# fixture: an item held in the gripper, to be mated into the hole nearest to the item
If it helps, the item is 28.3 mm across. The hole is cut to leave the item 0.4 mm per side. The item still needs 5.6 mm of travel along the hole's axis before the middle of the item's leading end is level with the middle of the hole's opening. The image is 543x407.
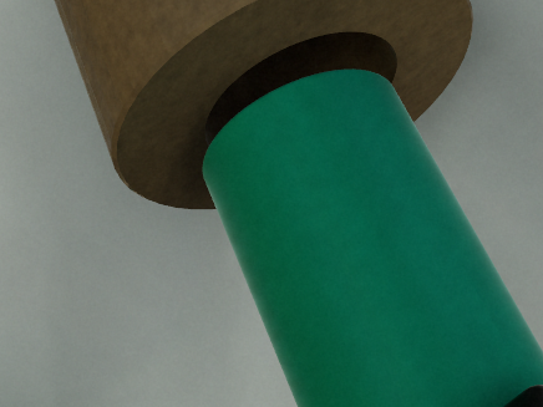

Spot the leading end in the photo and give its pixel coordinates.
(300, 134)

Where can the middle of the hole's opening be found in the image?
(303, 101)

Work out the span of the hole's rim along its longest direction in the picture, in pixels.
209 px

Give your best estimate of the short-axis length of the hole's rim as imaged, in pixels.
102 px

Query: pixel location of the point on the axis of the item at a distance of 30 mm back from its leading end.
(397, 333)

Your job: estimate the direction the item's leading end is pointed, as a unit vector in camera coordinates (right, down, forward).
[-0.42, -0.75, 0.51]

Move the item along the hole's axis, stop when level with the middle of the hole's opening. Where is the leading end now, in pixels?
(284, 101)

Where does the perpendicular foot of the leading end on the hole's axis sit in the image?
(319, 133)

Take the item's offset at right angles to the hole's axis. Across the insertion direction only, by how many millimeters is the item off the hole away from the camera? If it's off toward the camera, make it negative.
-2 mm

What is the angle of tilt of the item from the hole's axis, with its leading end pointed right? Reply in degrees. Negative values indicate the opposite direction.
0
